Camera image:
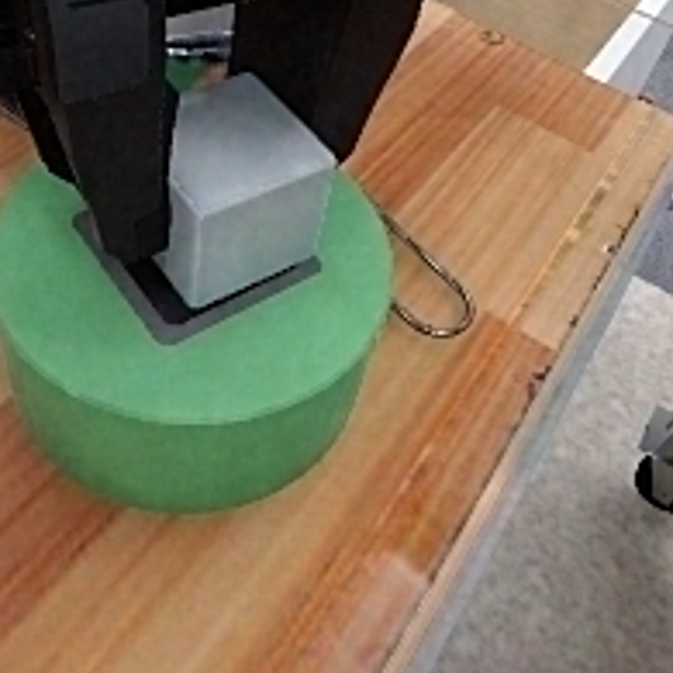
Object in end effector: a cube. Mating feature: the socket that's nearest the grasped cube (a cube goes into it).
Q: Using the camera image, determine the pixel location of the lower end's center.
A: [217, 236]

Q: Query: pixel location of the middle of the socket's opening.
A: [197, 242]

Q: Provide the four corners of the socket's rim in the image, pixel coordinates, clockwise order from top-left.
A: [90, 221], [220, 170], [304, 264], [169, 329]

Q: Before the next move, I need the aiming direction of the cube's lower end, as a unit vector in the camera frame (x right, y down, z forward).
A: [-0.17, 0.65, 0.74]

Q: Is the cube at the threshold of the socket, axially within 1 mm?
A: yes

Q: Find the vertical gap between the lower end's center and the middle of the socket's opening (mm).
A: 1.0 mm

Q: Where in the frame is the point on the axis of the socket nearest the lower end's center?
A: [197, 238]

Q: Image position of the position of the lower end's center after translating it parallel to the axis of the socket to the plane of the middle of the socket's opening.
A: [217, 239]

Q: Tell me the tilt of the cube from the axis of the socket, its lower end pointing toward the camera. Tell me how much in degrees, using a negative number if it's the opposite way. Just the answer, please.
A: 0

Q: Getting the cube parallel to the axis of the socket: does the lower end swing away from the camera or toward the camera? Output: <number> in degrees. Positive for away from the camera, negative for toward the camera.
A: 0
